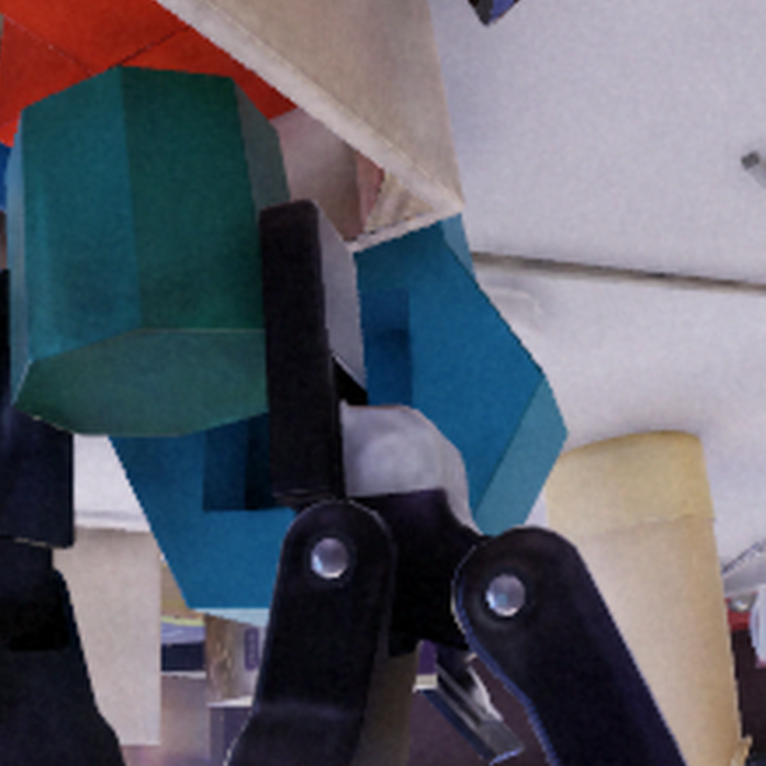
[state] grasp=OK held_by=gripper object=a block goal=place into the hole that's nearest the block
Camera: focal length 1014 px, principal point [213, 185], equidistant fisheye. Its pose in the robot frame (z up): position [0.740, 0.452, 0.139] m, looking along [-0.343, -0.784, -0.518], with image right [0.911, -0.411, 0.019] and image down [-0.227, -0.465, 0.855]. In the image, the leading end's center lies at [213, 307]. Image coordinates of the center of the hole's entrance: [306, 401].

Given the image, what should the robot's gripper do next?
Tilt the block's rear end 2° to the right, pivoting on its leading end. Roll it 10° clockwise, as seen from its rear end. Shift the block 2 mm to the left. Then push it straight in.
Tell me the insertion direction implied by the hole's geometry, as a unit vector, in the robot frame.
[0.00, -1.00, 0.00]
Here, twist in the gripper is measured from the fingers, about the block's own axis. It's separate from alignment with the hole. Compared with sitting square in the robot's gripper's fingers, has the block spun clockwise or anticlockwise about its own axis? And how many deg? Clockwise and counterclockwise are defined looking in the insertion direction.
6° anticlockwise
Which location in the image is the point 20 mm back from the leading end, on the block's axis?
[149, 260]
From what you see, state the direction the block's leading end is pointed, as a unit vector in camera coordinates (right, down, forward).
[0.45, 0.43, 0.78]
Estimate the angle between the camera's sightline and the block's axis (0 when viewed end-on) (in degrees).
34
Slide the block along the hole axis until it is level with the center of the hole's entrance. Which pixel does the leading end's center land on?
[317, 399]
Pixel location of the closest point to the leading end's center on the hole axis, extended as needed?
[199, 310]
